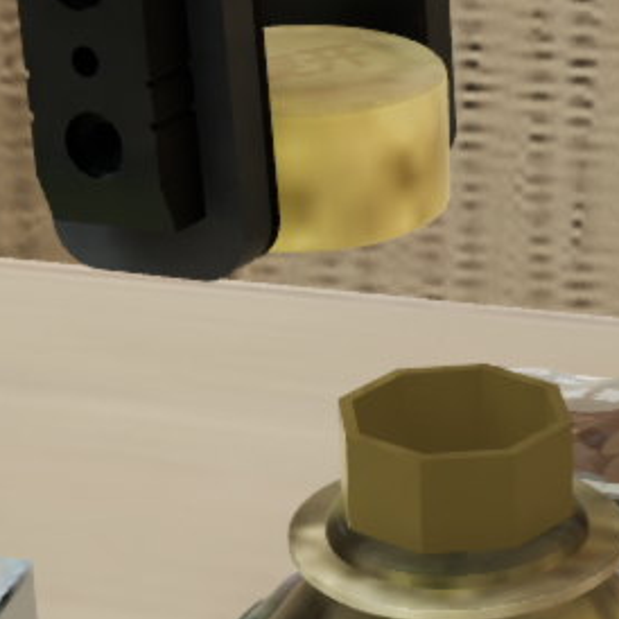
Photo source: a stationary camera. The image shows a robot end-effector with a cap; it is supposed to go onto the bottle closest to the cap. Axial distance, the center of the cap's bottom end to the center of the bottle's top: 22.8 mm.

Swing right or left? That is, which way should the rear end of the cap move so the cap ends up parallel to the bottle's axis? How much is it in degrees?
left, 2°
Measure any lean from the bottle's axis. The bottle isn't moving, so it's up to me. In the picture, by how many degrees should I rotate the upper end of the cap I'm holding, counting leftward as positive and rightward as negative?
2°
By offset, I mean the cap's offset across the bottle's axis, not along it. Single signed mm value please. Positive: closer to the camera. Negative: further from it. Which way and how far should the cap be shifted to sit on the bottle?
1.0
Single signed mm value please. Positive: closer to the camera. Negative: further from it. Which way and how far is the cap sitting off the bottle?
-1.0
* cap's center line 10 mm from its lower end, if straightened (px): [297, 108]
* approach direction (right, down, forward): [0.03, 0.93, 0.38]
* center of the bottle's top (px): [453, 410]
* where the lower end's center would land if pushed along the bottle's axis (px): [309, 410]
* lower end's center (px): [301, 203]
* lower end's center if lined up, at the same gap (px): [449, 202]
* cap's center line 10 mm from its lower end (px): [300, 108]
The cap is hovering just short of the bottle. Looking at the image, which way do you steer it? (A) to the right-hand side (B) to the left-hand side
A
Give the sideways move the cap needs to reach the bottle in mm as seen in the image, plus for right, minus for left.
+14.9 mm
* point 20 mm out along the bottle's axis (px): [450, 228]
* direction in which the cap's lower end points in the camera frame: [0.00, 0.93, 0.37]
